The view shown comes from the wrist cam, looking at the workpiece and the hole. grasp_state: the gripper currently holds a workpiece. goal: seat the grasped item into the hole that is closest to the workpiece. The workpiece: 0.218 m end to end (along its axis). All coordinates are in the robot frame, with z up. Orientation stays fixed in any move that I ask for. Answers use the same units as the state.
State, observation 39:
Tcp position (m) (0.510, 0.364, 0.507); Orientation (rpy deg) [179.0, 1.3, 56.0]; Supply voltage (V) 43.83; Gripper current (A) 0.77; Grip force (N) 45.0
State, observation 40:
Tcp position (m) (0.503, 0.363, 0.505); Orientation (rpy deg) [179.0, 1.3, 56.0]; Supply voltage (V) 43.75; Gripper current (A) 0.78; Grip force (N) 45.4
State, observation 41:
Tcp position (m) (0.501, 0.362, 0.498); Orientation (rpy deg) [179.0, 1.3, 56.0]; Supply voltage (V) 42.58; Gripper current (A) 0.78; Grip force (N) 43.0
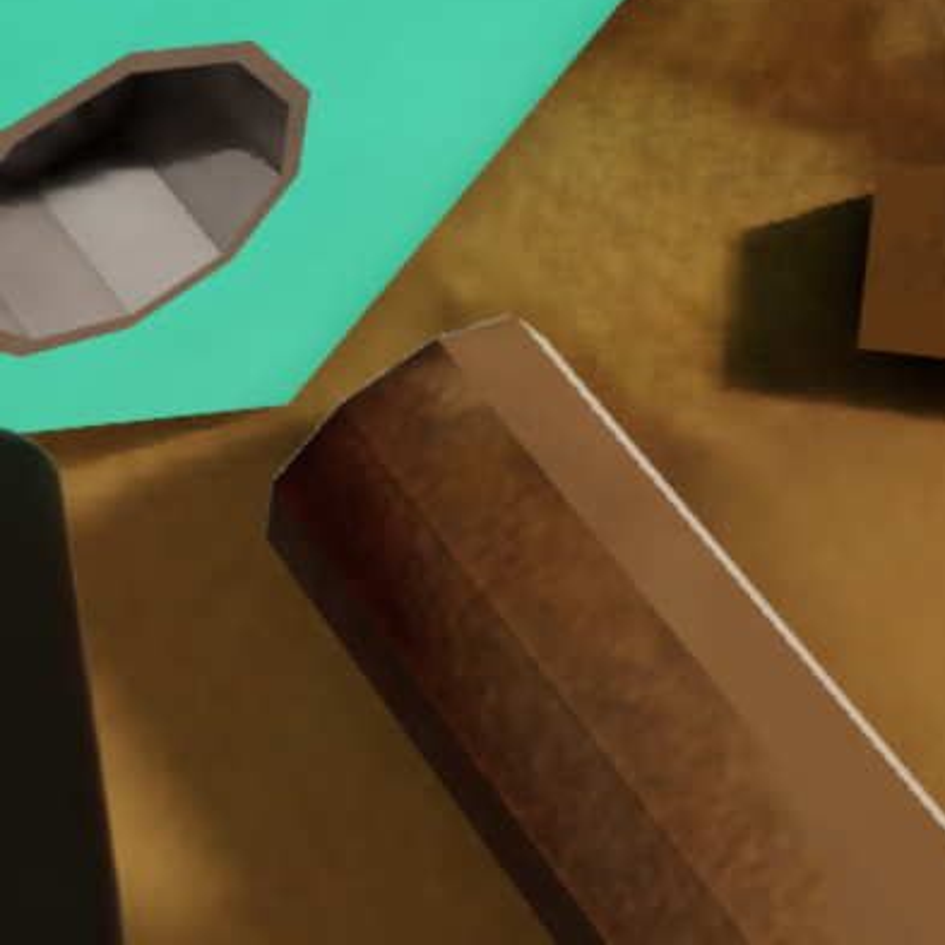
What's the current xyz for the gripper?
(0.501, 0.362, 0.498)
